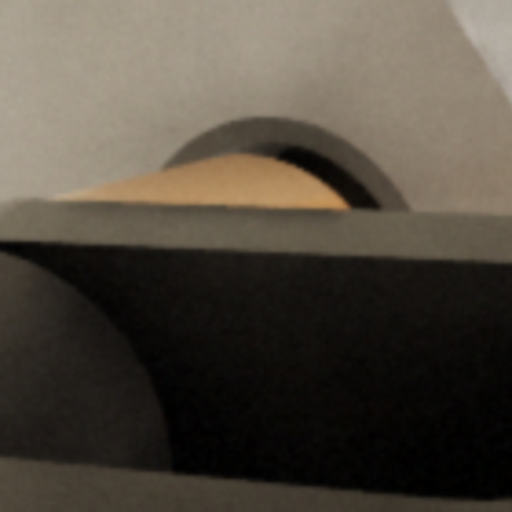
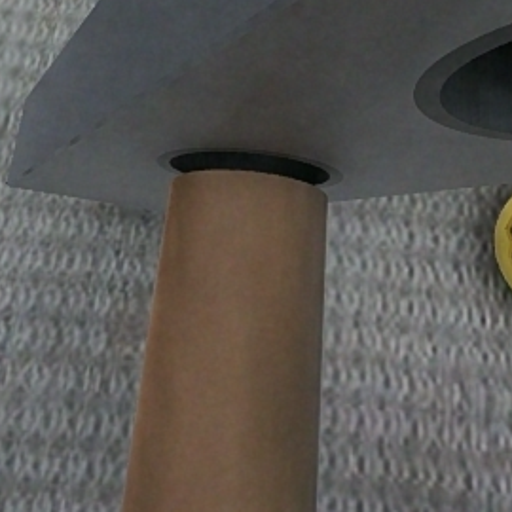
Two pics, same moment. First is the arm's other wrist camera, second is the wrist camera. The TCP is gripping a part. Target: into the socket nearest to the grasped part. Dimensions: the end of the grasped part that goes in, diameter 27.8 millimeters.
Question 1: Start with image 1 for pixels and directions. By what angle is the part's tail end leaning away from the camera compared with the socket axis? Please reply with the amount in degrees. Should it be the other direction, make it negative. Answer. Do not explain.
-3
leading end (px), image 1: [251, 307]
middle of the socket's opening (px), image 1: [273, 298]
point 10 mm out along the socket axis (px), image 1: [211, 316]
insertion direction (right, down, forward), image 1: [0.66, -0.13, 0.74]
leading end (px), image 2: [248, 192]
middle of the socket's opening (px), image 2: [248, 172]
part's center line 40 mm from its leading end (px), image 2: [224, 451]
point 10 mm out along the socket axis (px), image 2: [243, 228]
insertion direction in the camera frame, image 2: [0.10, -0.96, 0.28]
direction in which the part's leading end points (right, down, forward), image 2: [0.10, -0.93, 0.34]
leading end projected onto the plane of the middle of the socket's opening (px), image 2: [250, 172]
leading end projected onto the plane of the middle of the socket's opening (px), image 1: [272, 301]
